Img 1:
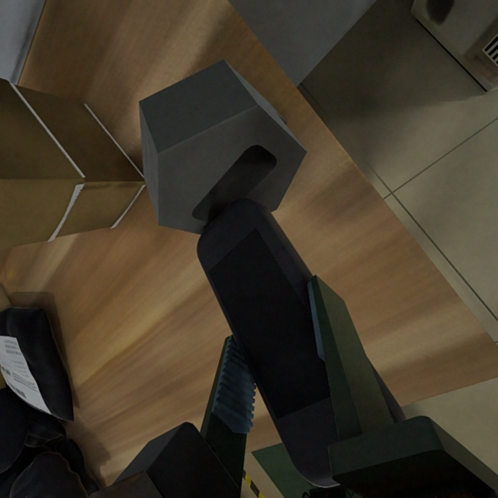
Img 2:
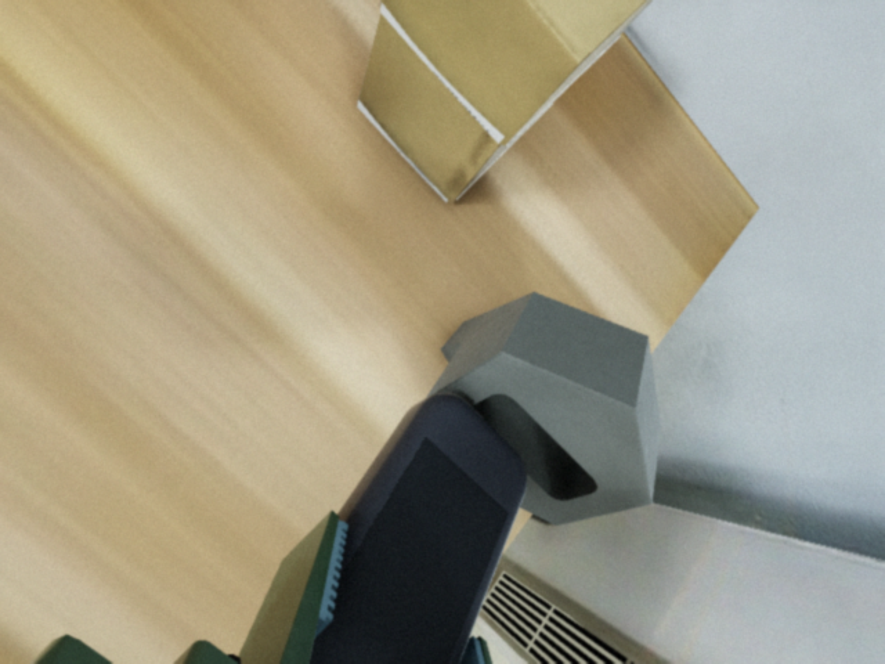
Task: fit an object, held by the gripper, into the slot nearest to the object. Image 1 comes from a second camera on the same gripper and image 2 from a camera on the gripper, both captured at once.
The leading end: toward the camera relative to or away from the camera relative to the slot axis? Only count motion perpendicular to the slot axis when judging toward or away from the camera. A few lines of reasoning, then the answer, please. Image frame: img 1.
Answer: Img 1: leading end at x=223, y=219, slot at x=233, y=189
Img 2: leading end at x=478, y=427, slot at x=531, y=449
Let g be the gap along the axis, d the offset away from img 1's camera, and s the offset to the right in img 1
s ≈ -15.2 mm
In img 1 it looks 16.0 mm out along the axis: 0.76 g + 0.65 d + 0.04 s = 16.0
In img 2 it looks -25.9 mm across the axis (right is positive): -0.89 d + 0.45 s = -25.9
Solving: g = 3.5 mm, d = 21.4 mm
Answer: away
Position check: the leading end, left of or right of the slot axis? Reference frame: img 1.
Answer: left
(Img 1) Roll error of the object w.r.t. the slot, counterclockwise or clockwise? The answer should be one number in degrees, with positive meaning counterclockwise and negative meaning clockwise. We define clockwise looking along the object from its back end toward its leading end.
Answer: -1
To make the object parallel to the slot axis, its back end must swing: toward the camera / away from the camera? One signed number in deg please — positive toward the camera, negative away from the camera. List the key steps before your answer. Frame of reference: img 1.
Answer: If it were straight, the object would be seen about 55° from end-on
It's seen about 58° from end-on
Its back end leans 58 - 55 = 3° away from the camera, so its leading end points toward the camera
Answer: +3
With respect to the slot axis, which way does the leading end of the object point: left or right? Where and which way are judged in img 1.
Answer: left
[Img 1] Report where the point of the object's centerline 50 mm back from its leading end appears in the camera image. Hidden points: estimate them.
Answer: x=255, y=276
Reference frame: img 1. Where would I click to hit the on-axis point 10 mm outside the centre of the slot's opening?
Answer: x=238, y=199
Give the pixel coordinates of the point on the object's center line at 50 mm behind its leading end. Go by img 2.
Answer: x=429, y=522
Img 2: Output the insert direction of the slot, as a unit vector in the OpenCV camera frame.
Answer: [0.41, -0.56, 0.72]
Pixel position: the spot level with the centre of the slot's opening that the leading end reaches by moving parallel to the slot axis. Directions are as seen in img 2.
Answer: x=481, y=422
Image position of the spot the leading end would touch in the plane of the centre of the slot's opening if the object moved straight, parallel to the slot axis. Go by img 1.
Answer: x=222, y=216
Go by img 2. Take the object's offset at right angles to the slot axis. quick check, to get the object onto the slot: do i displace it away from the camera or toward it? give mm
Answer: away from the camera, 2.0 mm
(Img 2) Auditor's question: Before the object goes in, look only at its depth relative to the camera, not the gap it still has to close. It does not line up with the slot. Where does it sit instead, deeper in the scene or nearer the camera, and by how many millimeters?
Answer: Nearer the camera, 2.0 mm
